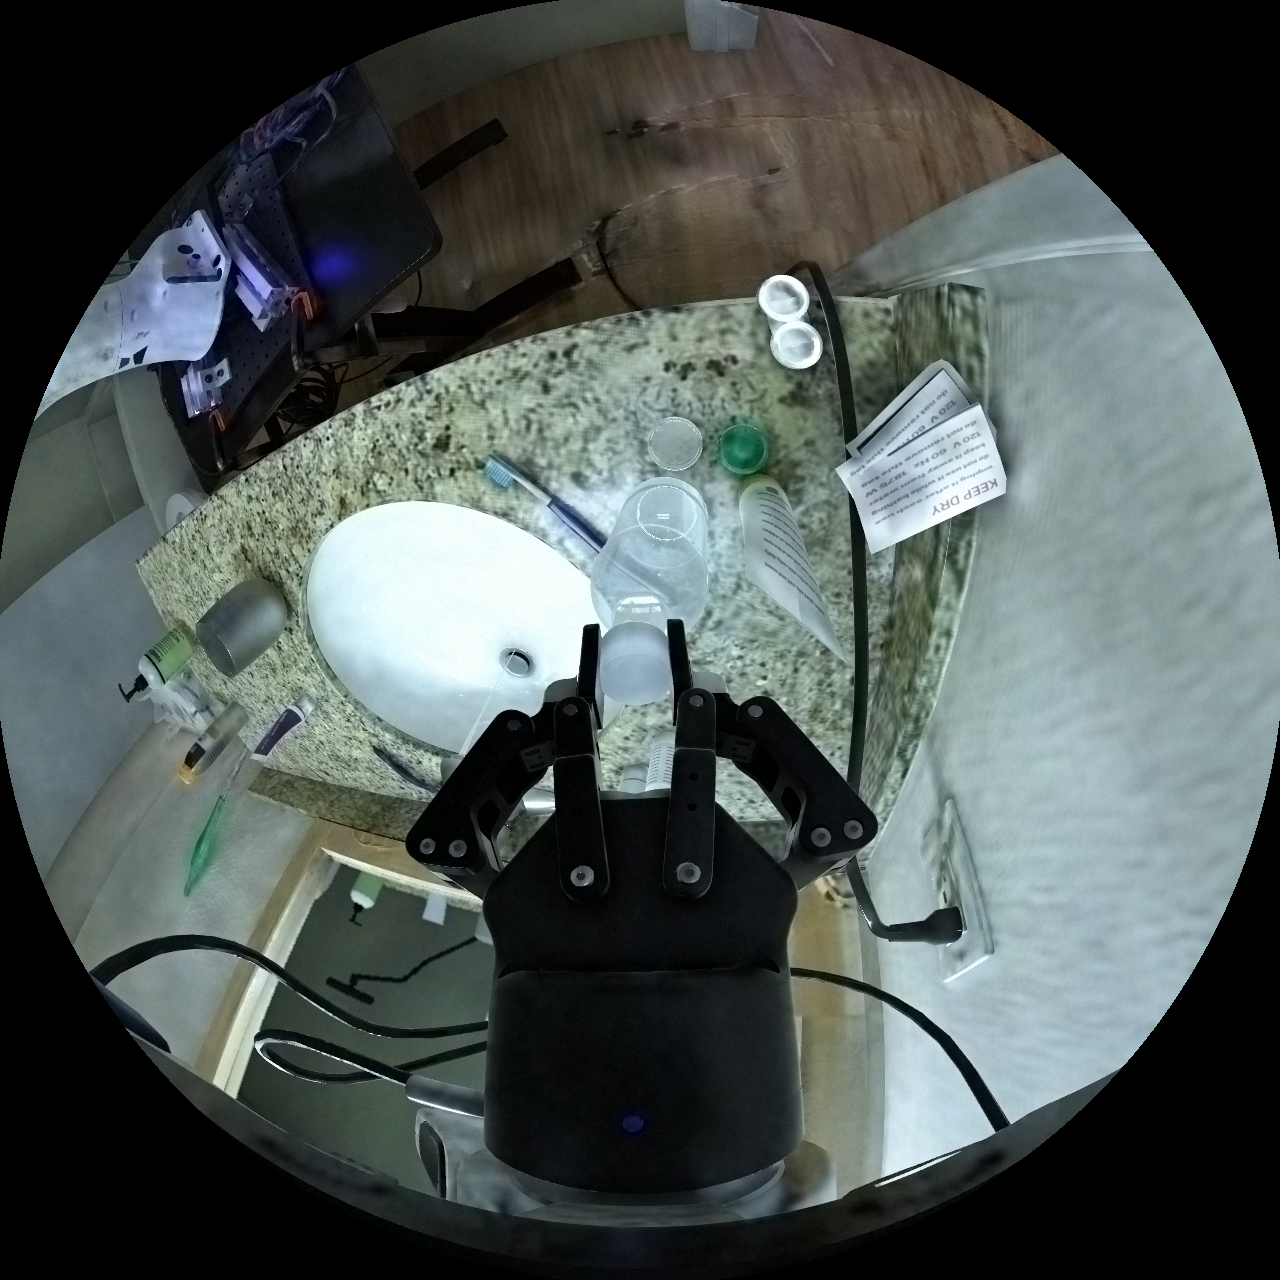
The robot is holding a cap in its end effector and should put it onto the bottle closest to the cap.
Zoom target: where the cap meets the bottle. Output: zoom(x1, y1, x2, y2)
zoom(590, 610, 690, 710)
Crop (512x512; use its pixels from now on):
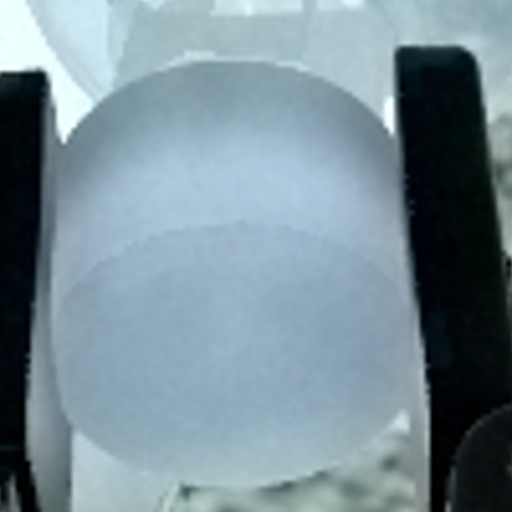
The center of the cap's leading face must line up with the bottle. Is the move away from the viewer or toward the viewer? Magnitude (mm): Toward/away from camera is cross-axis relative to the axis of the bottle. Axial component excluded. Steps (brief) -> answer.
Leading end at x=229, y=202, bottle at x=237, y=171
Gap along the axis ≈ 4.3 mm
Pushed straight on, it lands at x=237, y=170
Its miss has a component of 0.4 px toward the viewer
Scale that way ≈ 9.85 px/mm
Offset = 0.4 / 9.85 = 0.0 mm
So: 0.0 mm
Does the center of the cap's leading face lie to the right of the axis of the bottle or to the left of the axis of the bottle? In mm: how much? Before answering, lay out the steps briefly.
Leading end at x=229, y=202, bottle at x=237, y=171
Gap along the axis ≈ 4.3 mm
Pushed straight on, it lands at x=237, y=170
Its miss has a component of 0.4 px to the left
Scale that way ≈ 12.37 px/mm
Offset = 0.4 / 12.37 = 0.0 mm
So: 0.0 mm
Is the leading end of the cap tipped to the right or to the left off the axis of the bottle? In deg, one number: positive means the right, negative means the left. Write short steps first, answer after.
Leading end at x=229, y=202
10 mm back along its center line: x=231, y=288
If it were straight, that would be at x=209, y=281
The difference has a component of 23.1 px to the right
At about 13.16 px/mm, that's 23.1 / 13.16 = 1.8 mm
Its tail end leans asin(1.8 / 10) = 10° that way, so its leading end points to the left
So: -10
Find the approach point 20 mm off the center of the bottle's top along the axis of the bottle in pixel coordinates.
x=197, y=329
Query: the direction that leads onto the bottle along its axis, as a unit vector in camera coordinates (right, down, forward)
[0.14, -0.58, 0.80]
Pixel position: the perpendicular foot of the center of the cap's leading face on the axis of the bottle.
x=229, y=202
